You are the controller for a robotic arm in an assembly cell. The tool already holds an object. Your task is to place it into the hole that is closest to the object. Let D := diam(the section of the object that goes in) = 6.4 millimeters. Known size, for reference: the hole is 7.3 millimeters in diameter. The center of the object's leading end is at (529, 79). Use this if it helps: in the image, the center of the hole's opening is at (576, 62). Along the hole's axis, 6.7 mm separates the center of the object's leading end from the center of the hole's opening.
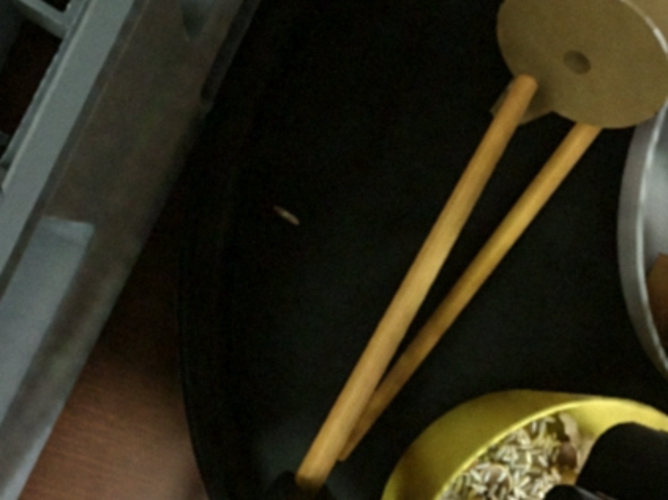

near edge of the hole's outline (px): (583, 54)
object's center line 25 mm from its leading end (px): (480, 168)
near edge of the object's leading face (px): (532, 74)
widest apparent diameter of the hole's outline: 30 px
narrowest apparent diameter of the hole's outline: 20 px
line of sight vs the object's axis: 65 degrees
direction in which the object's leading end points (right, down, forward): [0.48, -0.87, -0.10]
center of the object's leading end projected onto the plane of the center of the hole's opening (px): (544, 57)
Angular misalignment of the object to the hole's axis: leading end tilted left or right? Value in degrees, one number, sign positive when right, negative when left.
-5
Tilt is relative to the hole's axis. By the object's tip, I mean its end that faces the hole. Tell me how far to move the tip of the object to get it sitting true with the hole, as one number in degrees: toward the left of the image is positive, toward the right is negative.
-5°
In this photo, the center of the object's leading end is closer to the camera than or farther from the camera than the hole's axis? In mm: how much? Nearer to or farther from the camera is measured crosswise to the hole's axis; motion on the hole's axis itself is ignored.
5.4 mm farther
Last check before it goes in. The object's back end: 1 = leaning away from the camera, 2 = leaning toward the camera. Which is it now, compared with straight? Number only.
1
